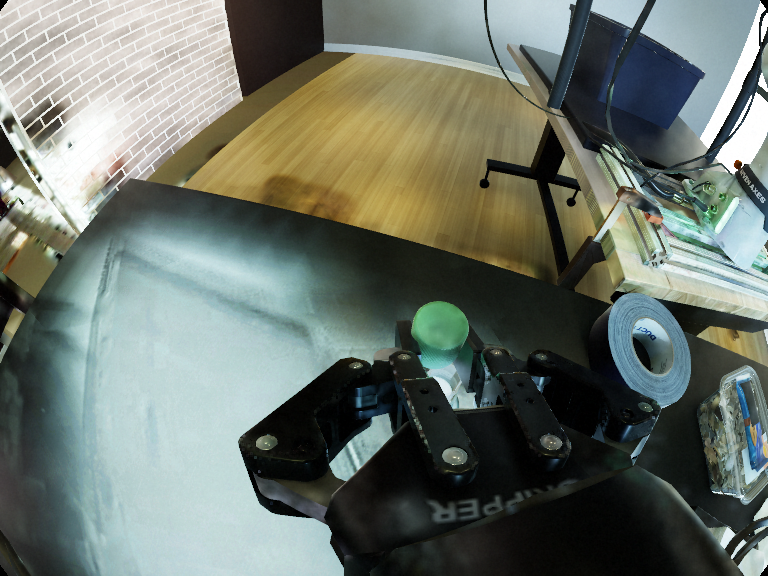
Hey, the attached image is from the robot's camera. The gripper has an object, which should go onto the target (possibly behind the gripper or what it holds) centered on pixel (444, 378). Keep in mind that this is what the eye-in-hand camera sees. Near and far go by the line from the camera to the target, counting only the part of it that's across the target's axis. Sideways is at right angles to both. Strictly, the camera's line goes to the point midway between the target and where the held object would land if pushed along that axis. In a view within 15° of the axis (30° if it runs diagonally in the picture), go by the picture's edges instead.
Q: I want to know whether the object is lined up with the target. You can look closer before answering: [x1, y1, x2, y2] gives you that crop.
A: [350, 310, 480, 440]
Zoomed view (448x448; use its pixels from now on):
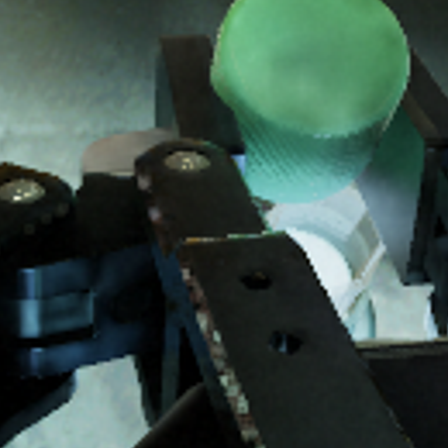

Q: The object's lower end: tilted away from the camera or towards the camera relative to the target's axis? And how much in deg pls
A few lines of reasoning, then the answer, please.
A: Lower end at [289, 125]
20 mm back along its center line: [313, 57]
If it were straight, that would be at [313, 64]
The difference has a component of 5.9 px away from the camera
At about 6.87 px/mm, that's 5.9 / 6.87 = 0.9 mm
Its rear end leans asin(0.9 / 20) = 3° that way, so its lower end points towards the camera
=> towards, 3 degrees

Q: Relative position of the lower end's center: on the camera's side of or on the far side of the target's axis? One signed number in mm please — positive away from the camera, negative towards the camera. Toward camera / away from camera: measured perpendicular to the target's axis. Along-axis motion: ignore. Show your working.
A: Lower end at [289, 125], target at [324, 237]
Gap along the axis ≈ 21.7 mm
Pushed straight on, it lands at [267, 177]
Its miss has a component of 28.5 px away from the camera
Scale that way ≈ 5.83 px/mm
Offset = 28.5 / 5.83 = 4.9 mm
=> 4.9

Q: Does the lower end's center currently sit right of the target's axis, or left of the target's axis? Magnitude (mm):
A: left, 12.6 mm

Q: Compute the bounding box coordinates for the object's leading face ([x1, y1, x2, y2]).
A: [203, 50, 372, 204]

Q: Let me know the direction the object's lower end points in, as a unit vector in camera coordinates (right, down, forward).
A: [-0.03, 0.58, 0.81]

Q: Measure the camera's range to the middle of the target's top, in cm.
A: 18.1 cm

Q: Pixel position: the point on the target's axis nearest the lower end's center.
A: [353, 191]
